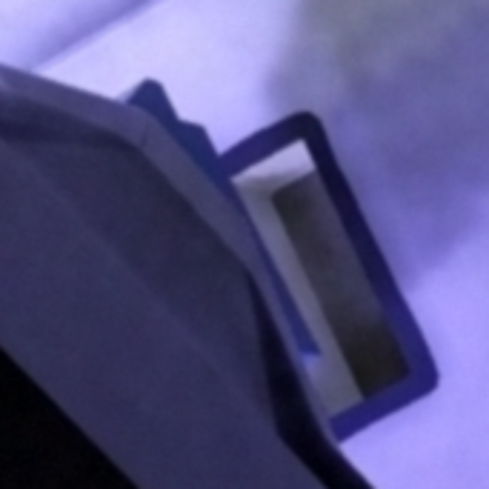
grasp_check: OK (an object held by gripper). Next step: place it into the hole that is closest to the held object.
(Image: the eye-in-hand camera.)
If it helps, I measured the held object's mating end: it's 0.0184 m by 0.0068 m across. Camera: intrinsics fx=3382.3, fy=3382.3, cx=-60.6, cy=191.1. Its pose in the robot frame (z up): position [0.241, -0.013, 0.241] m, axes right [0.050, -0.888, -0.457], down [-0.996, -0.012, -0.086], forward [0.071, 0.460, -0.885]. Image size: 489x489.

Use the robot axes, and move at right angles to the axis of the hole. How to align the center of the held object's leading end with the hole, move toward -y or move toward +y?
-y
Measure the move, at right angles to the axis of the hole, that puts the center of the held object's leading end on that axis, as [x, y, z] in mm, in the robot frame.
[-0.1, -1.7, 0.0]
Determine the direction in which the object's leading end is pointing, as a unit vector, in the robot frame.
[0.00, 0.01, -1.00]
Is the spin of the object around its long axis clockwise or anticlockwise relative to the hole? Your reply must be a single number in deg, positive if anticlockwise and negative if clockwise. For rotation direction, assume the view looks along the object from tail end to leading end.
2.8
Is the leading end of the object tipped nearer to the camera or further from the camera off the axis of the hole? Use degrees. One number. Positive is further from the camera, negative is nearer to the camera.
0.7
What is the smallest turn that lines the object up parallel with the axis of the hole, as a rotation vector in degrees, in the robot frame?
[-1, 0, 0]
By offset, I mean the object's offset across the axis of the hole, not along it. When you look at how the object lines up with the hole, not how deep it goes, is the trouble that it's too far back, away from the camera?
Yes
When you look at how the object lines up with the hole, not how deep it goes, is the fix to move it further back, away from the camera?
No
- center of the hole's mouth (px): (312, 277)
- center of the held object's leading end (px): (222, 262)
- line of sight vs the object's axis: 22.1°
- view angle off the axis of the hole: 21.3°
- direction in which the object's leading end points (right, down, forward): [0.45, 0.08, 0.89]
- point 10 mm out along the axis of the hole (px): (261, 267)
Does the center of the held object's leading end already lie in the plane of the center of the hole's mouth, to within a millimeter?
no
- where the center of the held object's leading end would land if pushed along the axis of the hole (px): (290, 274)
